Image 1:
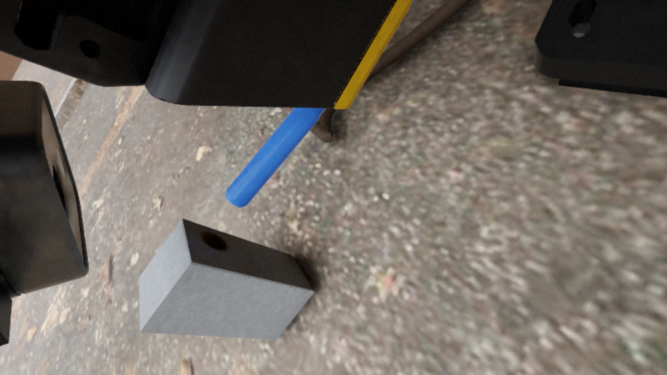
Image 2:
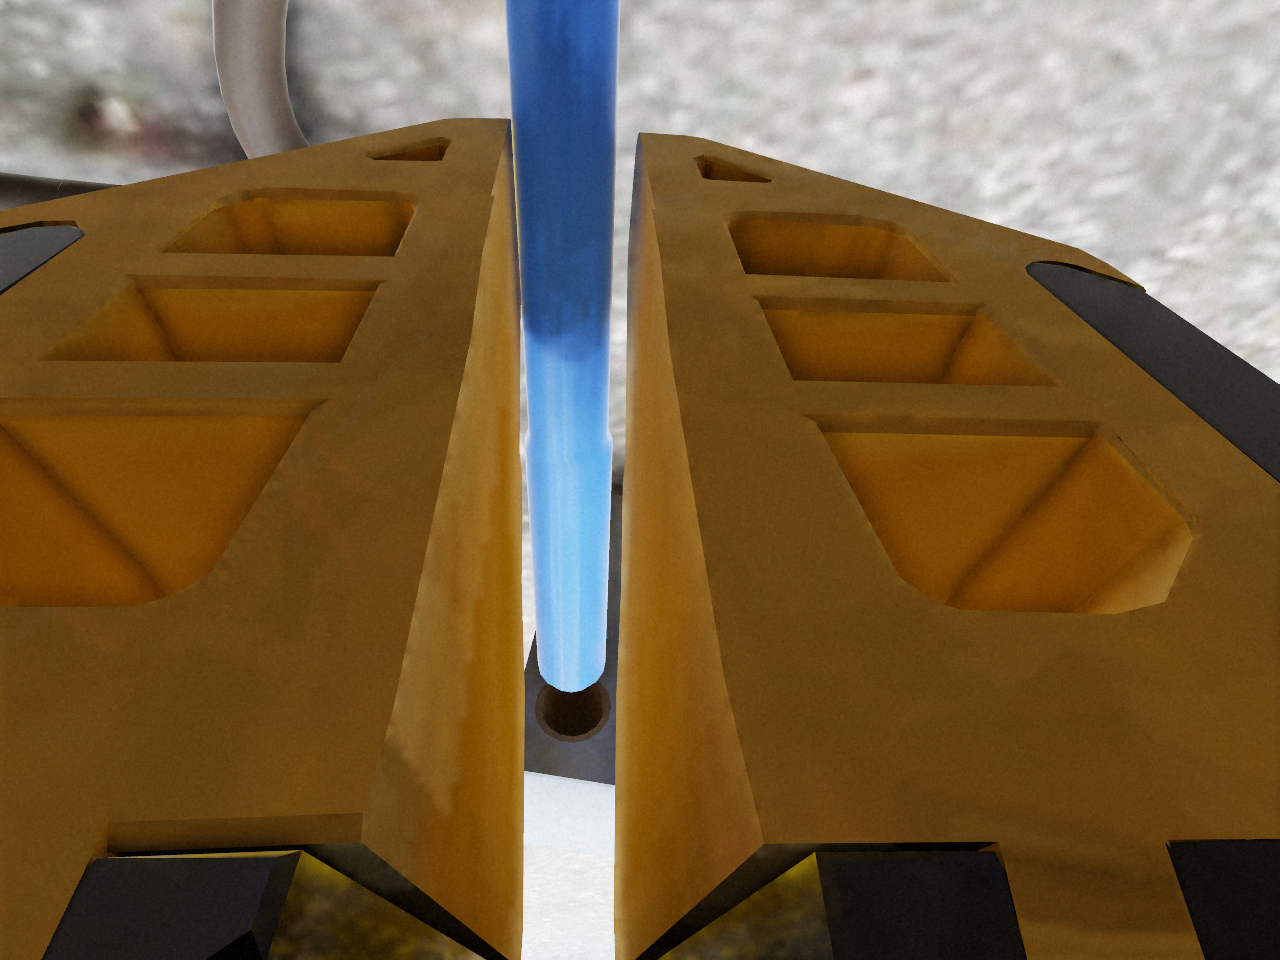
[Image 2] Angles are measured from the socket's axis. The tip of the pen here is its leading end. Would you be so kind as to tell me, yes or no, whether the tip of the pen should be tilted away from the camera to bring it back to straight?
Yes
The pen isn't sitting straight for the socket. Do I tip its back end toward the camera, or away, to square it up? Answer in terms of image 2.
Toward
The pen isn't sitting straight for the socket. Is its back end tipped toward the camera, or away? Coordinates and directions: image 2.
Away
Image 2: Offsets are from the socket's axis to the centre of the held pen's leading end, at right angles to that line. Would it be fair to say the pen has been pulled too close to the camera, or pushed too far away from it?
pulled
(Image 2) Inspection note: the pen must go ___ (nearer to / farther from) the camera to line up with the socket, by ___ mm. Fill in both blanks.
Farther from, 4.0 mm
